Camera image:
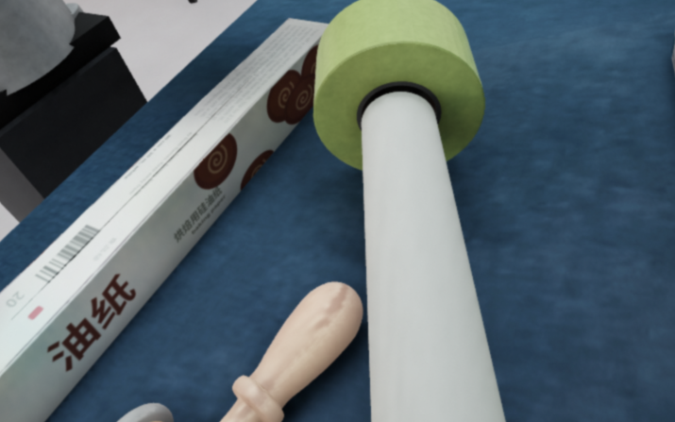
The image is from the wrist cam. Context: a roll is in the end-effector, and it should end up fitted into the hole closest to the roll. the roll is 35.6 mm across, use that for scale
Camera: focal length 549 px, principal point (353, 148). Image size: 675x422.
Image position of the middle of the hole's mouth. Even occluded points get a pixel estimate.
(398, 116)
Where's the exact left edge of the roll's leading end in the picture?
(361, 128)
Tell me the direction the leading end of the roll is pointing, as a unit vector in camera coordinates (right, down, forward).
[-0.01, -0.60, 0.80]
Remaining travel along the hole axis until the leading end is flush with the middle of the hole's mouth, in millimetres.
6 mm
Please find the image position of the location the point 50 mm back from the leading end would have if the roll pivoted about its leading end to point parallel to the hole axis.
(407, 201)
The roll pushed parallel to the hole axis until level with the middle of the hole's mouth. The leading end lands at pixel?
(397, 115)
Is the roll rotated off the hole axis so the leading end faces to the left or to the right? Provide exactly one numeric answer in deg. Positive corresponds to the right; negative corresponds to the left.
-1
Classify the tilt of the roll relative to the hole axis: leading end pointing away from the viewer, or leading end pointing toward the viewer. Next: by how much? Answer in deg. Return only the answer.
away, 6 degrees
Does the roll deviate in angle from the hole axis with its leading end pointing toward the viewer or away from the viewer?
away
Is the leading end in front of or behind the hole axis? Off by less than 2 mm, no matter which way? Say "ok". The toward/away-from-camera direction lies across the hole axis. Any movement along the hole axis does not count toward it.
ok
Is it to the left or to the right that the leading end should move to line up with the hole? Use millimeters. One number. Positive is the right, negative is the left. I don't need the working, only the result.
1
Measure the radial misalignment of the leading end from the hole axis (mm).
1 mm
